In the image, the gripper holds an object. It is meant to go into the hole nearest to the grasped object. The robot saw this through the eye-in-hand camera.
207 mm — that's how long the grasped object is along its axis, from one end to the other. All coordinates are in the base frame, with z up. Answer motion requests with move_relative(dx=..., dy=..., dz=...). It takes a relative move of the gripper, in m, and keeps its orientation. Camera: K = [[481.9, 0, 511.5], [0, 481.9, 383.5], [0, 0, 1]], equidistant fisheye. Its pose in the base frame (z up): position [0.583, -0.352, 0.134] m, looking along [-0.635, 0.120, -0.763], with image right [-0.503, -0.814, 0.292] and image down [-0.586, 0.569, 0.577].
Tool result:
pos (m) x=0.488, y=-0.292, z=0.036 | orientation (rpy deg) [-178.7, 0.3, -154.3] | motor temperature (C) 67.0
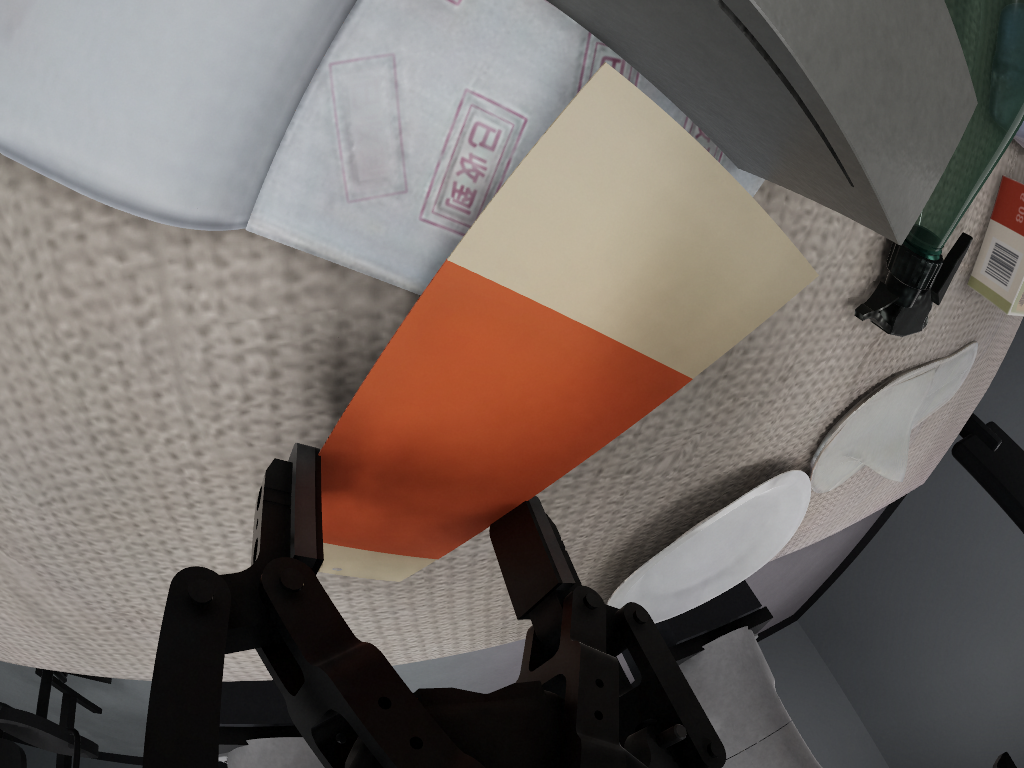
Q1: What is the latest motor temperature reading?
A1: 67.0 C
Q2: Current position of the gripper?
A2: x=0.488, y=-0.292, z=0.036
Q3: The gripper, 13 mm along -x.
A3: move_relative(dx=-0.013, dy=0.000, dz=0.000)
